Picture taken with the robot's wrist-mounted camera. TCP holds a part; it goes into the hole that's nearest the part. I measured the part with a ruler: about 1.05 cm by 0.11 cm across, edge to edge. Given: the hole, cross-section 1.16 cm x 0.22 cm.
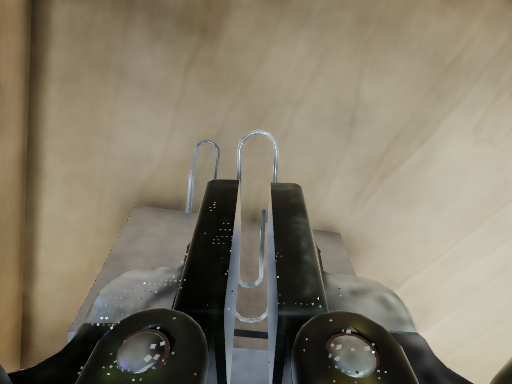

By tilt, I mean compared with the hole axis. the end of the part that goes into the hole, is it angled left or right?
right

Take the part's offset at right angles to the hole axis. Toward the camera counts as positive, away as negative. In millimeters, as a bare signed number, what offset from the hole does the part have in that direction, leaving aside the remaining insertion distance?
2.3

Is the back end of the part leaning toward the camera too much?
No

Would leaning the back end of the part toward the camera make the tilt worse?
No

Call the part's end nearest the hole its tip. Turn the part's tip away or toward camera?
away
